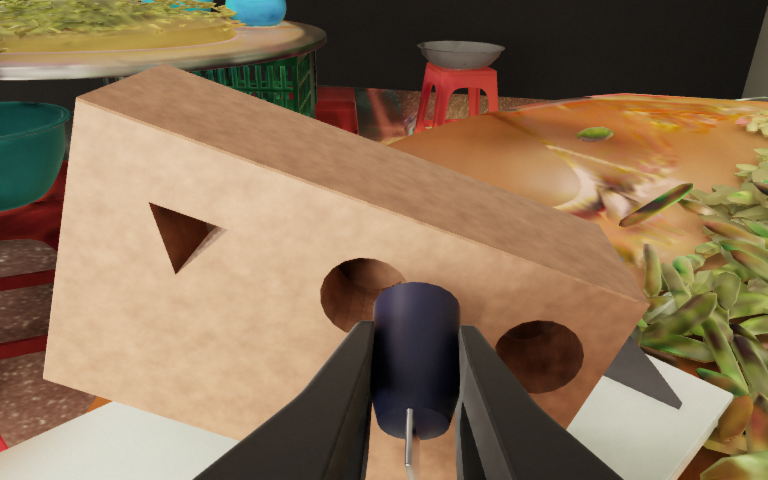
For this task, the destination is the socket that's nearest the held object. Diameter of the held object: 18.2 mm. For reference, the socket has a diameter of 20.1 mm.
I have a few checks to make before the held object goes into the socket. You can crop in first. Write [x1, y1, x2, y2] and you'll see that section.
[240, 90, 630, 480]
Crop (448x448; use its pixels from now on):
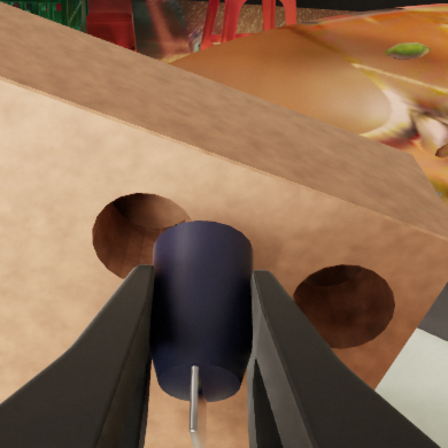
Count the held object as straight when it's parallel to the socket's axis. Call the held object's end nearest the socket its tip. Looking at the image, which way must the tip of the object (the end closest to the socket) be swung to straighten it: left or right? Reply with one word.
right
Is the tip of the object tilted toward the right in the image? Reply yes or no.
no
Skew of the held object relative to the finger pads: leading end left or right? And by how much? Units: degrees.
0°
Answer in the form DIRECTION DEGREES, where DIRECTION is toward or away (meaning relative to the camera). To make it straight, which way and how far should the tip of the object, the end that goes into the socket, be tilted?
away 20
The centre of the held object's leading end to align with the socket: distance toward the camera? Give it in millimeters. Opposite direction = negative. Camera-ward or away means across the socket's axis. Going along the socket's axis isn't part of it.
-1.1
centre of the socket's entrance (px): [144, 240]
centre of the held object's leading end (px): [202, 252]
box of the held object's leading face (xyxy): [153, 220, 253, 281]
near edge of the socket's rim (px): [148, 192]
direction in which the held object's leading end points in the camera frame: [0.06, -0.72, 0.70]
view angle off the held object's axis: 53°
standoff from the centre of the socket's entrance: 3.8 mm
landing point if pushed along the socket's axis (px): [203, 241]
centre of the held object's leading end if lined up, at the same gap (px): [142, 250]
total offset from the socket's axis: 11.2 mm
